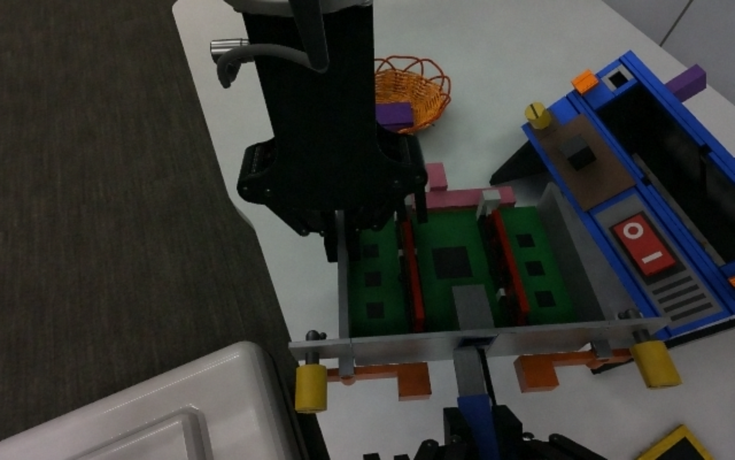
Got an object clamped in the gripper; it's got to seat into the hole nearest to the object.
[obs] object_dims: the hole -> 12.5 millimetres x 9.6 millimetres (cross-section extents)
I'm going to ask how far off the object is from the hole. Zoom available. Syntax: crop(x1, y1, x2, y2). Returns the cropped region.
crop(380, 250, 540, 410)
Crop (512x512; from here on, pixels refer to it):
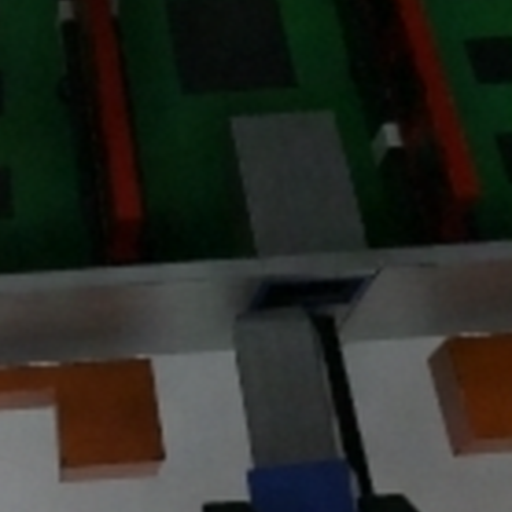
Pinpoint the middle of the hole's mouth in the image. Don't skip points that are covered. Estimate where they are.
(310, 293)
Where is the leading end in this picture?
(272, 315)
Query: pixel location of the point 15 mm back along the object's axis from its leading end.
(290, 415)
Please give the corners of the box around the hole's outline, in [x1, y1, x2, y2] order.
[263, 280, 360, 307]
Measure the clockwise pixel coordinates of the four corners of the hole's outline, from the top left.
(274, 285), (360, 280), (345, 302), (263, 307)
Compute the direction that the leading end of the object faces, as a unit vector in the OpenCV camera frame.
[-0.04, -0.82, 0.58]
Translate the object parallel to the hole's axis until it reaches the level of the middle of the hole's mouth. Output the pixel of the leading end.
(269, 298)
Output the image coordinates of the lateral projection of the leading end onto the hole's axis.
(314, 310)
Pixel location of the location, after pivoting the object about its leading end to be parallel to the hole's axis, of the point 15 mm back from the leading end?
(292, 415)
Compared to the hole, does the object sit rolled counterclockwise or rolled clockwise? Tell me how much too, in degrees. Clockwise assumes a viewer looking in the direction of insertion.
19.9 deg counterclockwise
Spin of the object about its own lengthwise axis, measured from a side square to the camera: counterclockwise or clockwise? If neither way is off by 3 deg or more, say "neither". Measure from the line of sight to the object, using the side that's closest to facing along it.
counterclockwise
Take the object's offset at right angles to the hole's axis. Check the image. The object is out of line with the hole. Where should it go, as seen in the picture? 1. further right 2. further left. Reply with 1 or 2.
1
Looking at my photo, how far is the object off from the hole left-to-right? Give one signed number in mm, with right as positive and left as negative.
-6.3 mm
